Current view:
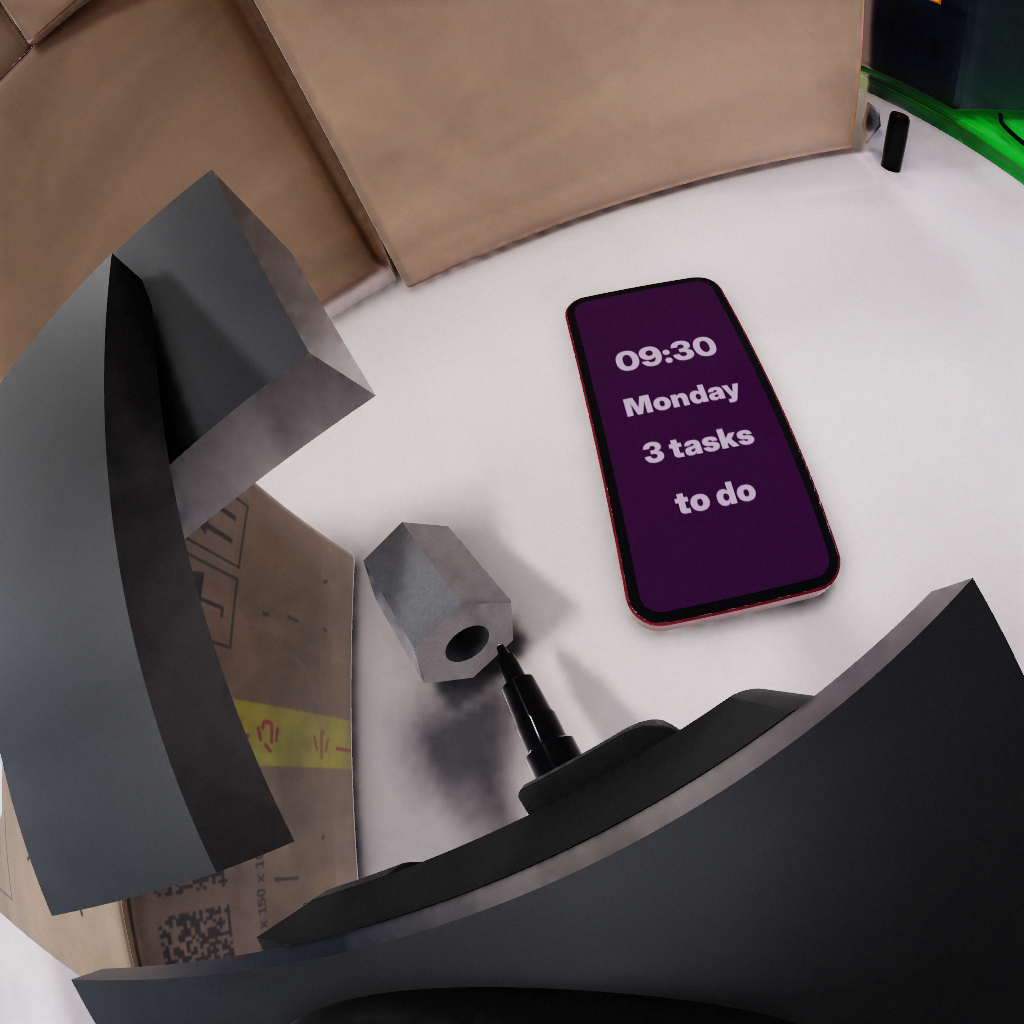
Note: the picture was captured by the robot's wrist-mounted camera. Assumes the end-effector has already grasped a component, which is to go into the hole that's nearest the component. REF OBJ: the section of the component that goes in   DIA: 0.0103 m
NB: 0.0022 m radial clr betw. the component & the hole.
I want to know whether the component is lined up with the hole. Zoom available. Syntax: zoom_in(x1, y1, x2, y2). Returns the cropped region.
zoom_in(390, 570, 610, 790)
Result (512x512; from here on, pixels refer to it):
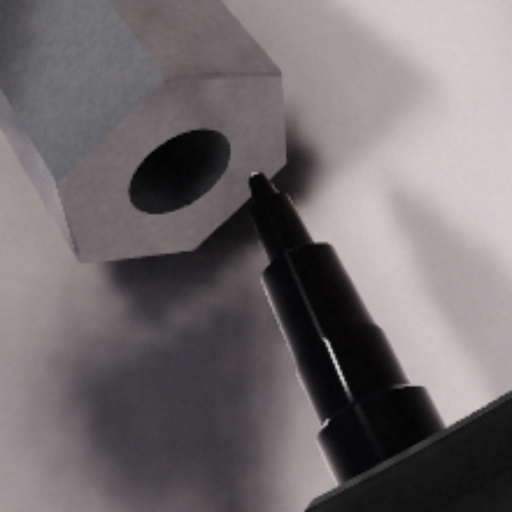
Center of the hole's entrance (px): [180, 172]
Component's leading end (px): [253, 172]
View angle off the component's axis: 60°
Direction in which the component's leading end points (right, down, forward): [-0.38, -0.63, 0.68]
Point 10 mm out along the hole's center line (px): [219, 226]
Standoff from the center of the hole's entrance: 2.9 mm
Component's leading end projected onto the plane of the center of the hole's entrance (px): [242, 157]
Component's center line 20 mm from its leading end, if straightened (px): [339, 280]
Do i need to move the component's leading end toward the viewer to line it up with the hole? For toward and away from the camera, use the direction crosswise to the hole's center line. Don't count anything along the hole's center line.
Yes
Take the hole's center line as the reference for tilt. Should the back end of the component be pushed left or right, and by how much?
Right, 11°
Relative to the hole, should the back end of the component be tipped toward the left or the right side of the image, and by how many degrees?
Toward the right side, 11 degrees
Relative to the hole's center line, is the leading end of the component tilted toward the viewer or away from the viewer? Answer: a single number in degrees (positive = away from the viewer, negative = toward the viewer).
-2
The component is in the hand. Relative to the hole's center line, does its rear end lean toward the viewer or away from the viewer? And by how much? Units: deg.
Away, 2°
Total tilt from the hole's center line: 11°
